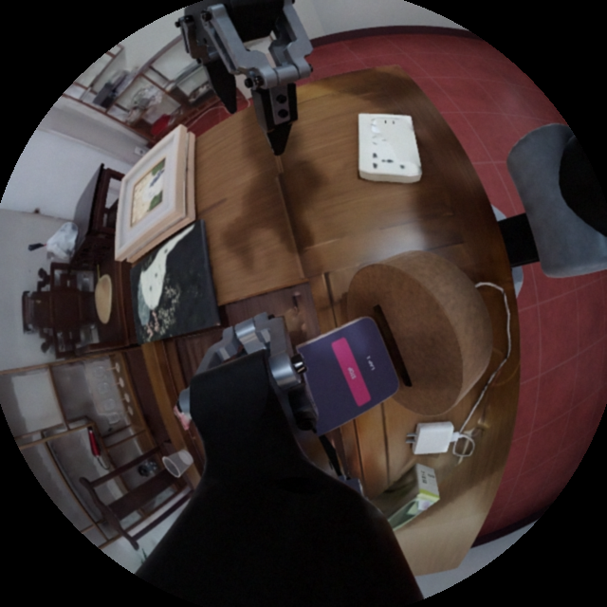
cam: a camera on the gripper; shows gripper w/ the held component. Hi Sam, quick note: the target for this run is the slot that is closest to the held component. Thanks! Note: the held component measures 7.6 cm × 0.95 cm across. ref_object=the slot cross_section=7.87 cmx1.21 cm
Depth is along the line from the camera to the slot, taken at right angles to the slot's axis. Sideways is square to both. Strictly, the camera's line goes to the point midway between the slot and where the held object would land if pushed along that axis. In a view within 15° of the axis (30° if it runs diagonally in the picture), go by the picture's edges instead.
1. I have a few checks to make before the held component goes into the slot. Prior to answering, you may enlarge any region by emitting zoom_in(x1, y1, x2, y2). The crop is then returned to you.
zoom_in(290, 280, 450, 440)
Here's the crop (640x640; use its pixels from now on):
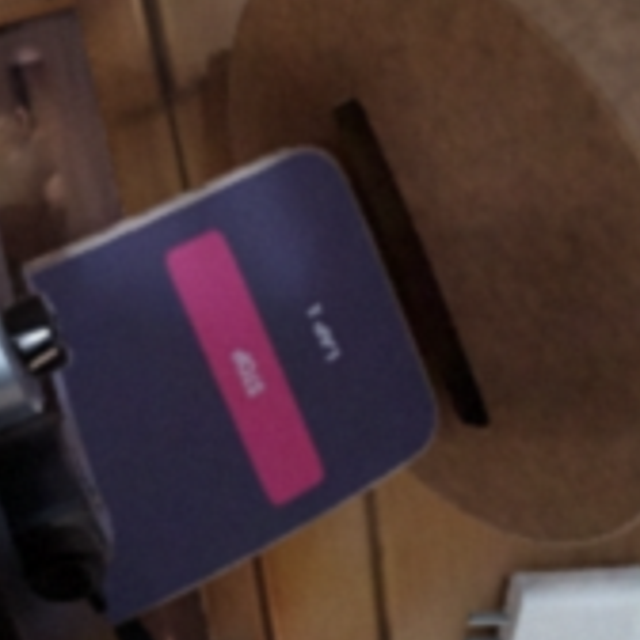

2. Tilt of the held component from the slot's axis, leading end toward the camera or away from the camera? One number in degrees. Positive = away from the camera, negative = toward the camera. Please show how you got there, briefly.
If it were straight, the held component would be seen about 61° from end-on
It's seen about 64° from end-on
Its back end leans 64 - 61 = 3° away from the camera, so its leading end points toward the camera
So: -3

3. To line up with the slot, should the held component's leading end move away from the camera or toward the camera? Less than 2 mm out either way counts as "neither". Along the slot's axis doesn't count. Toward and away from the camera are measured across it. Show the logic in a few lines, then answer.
Leading end at (388, 287), slot at (415, 269)
Gap along the axis ≈ 3.1 mm
Pushed straight in, it lands at (398, 280)
Its miss has a component of 20.2 px away from the camera
Scale that way ≈ 2.37 px/mm
Offset = 20.2 / 2.37 = 8.5 mm
So: toward

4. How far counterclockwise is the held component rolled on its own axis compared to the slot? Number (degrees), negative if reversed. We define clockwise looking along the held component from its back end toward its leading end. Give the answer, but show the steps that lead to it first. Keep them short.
Across its leading end, its midline runs from (331, 154) to (436, 411)
Matched to the slot, that would run from (332, 154) to (436, 411)
So it's rolled about 0°
So: 0

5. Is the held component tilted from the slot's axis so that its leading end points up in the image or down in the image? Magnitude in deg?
down, 1°

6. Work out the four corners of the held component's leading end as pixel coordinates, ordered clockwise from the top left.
(323, 157), (340, 152), (446, 414), (426, 409)

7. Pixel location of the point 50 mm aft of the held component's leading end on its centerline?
(189, 395)

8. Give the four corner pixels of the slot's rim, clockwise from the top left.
(328, 106), (357, 94), (492, 429), (459, 423)

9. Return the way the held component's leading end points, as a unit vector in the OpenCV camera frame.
[0.90, -0.37, 0.21]

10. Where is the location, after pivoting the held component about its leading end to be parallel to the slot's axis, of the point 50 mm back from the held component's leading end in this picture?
(195, 399)
